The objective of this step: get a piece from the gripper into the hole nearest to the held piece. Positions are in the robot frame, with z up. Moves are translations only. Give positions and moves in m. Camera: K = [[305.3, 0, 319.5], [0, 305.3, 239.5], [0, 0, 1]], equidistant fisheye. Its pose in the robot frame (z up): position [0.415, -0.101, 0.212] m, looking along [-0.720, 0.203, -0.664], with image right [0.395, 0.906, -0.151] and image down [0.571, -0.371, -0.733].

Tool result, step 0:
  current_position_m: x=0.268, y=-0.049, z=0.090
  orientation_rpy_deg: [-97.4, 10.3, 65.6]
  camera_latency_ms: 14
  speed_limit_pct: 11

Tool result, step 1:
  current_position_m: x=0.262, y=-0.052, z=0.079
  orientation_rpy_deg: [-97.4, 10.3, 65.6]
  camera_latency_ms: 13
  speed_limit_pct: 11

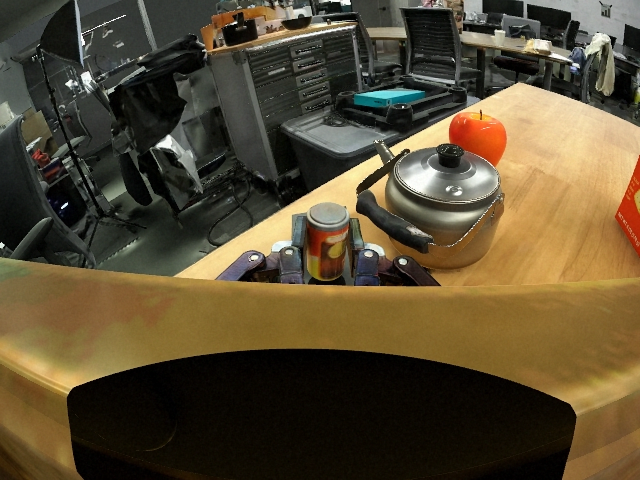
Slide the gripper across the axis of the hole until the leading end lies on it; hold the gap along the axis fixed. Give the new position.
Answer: x=0.274, y=-0.057, z=0.079

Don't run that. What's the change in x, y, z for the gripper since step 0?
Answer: x=-0.006, y=-0.003, z=-0.011

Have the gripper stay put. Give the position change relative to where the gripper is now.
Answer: x=0.000, y=0.000, z=0.000
